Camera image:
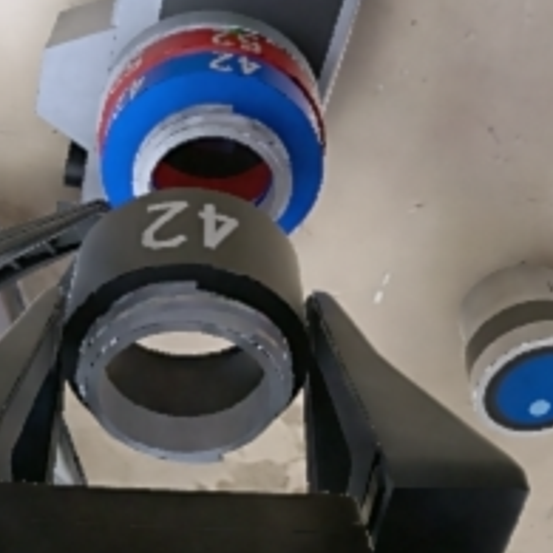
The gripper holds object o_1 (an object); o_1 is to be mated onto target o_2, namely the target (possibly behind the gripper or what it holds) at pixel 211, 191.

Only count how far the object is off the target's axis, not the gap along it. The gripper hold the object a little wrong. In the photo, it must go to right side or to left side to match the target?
Right side
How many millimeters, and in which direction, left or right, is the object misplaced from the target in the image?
5.1 mm, left
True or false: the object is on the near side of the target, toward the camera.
True
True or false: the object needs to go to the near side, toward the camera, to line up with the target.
False
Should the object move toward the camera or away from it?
away
